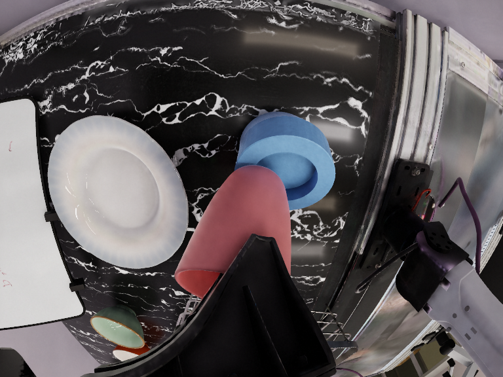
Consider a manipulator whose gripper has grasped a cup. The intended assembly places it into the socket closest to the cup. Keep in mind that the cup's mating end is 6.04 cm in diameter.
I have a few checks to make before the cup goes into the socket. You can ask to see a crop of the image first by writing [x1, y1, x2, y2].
[190, 90, 370, 270]
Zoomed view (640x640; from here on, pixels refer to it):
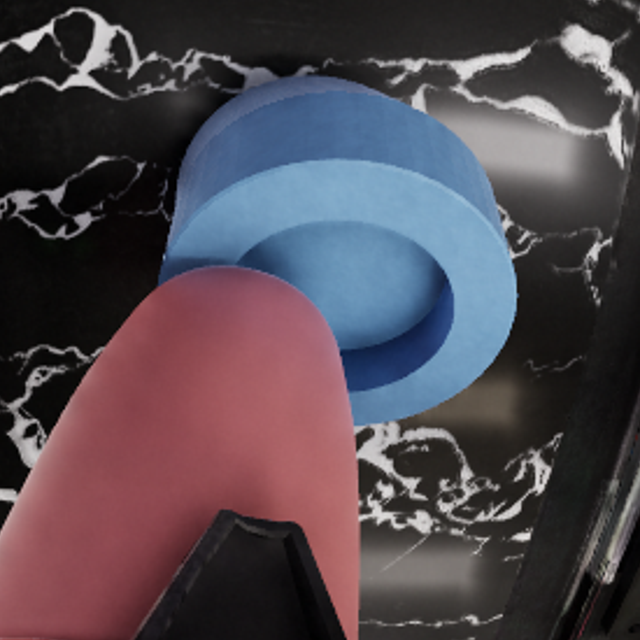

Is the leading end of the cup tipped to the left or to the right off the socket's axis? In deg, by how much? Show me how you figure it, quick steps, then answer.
Leading end at (237, 337)
50 mm back along its center line: (200, 489)
If it were straight, that would be at (217, 493)
The difference has a component of 17.5 px to the left
At about 4.42 px/mm, that's 17.5 / 4.42 = 4.0 mm
Its tail end leans asin(4.0 / 50) = 5° that way, so its leading end points to the right
Final answer: Right, 5°

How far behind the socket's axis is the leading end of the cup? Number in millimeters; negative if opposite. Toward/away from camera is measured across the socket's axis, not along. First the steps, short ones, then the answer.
Leading end at (237, 337), socket at (337, 315)
Gap along the axis ≈ 1.9 mm
Pushed straight in, it lands at (237, 332)
Its miss has a component of 22.9 px away from the viewer
Scale that way ≈ 2.73 px/mm
Offset = 22.9 / 2.73 = 8.4 mm
Final answer: 8.4
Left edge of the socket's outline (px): (219, 308)
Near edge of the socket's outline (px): (348, 220)
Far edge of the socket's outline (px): (327, 392)
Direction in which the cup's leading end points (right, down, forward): [0.18, -0.70, 0.69]
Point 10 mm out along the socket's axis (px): (337, 342)
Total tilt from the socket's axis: 5°
